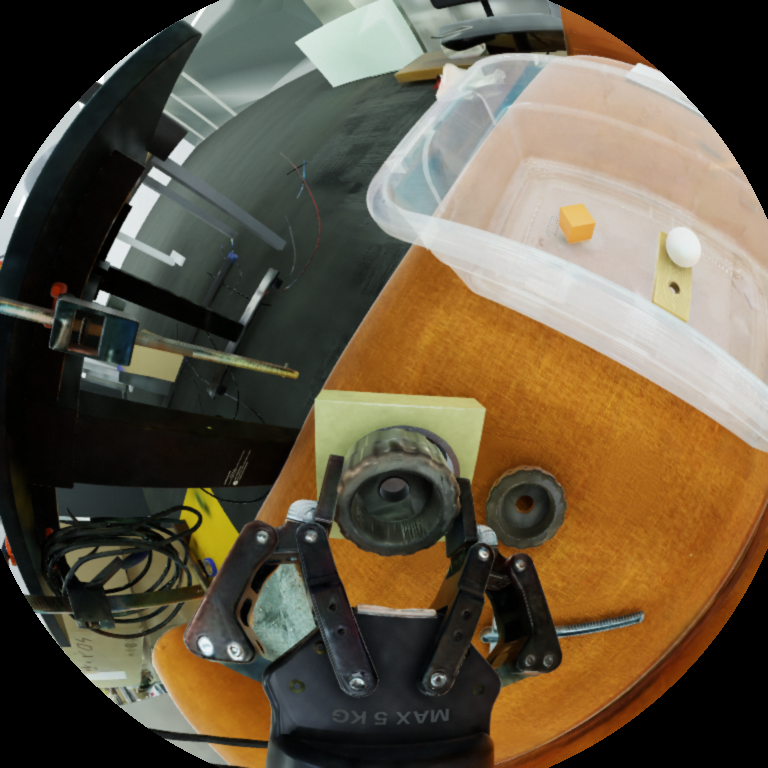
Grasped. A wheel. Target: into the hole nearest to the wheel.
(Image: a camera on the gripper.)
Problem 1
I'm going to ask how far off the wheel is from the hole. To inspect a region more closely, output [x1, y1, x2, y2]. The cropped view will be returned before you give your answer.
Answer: [270, 330, 510, 570]
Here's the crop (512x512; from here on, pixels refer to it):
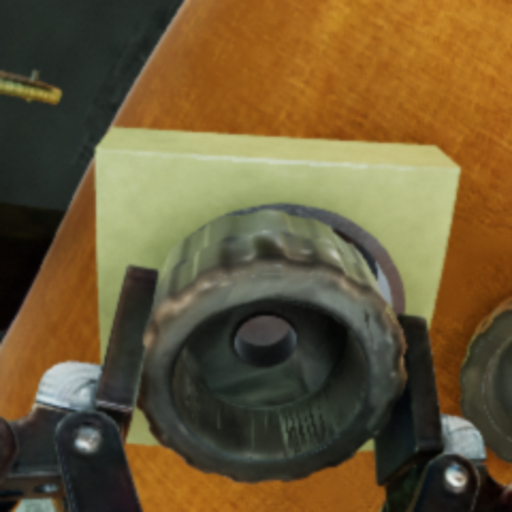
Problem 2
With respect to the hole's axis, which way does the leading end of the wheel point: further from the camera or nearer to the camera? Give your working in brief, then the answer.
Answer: Leading end at (262,320)
30 mm back along its center line: (271,386)
If it were straight, that would be at (268,394)
The difference has a component of 6.9 px nearer to the camera
At about 3.6 px/mm, that's 6.9 / 3.6 = 1.9 mm
Its back end leans asin(1.9 / 30) = 4° that way, so its leading end points further from the camera
Answer: further
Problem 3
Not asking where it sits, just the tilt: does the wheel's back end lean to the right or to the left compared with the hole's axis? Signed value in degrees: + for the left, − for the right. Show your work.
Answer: Leading end at (262,320)
30 mm back along its center line: (271,386)
If it were straight, that would be at (268,394)
The difference has a component of 3.6 px to the right
At about 4.77 px/mm, that's 3.6 / 4.77 = 0.8 mm
Its back end leans asin(0.8 / 30) = 2° that way, so its leading end points to the left
Answer: -2
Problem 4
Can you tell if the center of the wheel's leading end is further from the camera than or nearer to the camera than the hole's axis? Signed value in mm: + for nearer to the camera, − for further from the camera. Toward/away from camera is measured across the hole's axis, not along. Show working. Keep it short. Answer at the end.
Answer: Leading end at (262,320), hole at (278,324)
Gap along the axis ≈ 11.6 mm
Pushed straight in, it lands at (260,298)
Its miss has a component of 27.2 px nearer to the camera
Scale that way ≈ 3.08 px/mm
Offset = 27.2 / 3.08 = 8.8 mm
Answer: 8.8
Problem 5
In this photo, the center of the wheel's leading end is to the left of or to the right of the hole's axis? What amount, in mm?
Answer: 3.9 mm left
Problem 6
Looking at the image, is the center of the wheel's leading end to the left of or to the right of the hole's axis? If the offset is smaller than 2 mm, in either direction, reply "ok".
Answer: left
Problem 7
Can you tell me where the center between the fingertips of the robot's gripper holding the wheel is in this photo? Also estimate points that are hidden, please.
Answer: (269,305)
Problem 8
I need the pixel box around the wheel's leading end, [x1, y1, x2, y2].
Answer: [144, 209, 378, 413]
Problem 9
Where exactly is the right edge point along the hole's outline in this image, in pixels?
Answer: (392,309)
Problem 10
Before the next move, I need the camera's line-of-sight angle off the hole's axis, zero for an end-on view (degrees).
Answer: 33
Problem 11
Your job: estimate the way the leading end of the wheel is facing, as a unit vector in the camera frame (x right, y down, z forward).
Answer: [-0.03, -0.16, 0.99]
